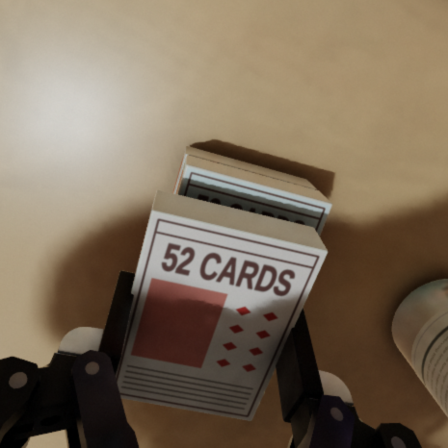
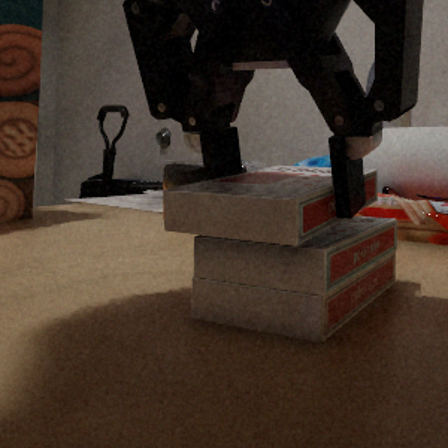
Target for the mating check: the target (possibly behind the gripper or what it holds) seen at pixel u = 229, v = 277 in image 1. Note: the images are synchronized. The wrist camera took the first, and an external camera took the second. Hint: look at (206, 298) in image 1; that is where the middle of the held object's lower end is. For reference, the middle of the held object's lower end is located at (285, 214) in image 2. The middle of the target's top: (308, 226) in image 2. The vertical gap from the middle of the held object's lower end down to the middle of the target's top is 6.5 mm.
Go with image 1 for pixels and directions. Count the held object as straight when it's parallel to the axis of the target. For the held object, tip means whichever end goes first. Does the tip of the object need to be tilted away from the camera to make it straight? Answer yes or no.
yes

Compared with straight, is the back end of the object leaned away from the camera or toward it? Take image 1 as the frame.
Away from the camera

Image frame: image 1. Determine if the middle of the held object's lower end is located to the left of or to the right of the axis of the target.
left

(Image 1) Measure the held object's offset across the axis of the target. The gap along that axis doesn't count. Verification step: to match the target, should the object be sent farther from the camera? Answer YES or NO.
NO

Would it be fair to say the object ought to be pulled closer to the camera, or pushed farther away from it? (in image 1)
pulled

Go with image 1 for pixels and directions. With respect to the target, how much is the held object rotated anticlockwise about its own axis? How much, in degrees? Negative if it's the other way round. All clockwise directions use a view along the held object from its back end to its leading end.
1

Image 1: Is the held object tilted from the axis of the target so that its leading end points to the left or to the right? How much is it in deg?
right, 1 deg
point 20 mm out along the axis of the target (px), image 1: (234, 304)
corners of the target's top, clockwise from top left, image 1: (185, 163), (334, 203), (266, 373), (133, 344)
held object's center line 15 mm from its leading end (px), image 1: (207, 323)
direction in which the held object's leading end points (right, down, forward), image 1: [-0.02, -0.35, 0.94]
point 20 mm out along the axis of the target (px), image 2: (309, 186)
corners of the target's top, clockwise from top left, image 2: (192, 235), (298, 211), (398, 218), (325, 249)
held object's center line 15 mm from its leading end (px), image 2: (284, 184)
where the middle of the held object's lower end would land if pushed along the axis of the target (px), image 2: (285, 227)
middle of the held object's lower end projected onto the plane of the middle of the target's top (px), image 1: (206, 290)

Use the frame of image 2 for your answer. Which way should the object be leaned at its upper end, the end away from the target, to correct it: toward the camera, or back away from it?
Back away from it

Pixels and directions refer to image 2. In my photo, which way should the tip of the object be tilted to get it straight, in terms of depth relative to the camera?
Toward the camera

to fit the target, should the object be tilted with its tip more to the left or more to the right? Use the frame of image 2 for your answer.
left

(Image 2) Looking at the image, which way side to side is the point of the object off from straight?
Right
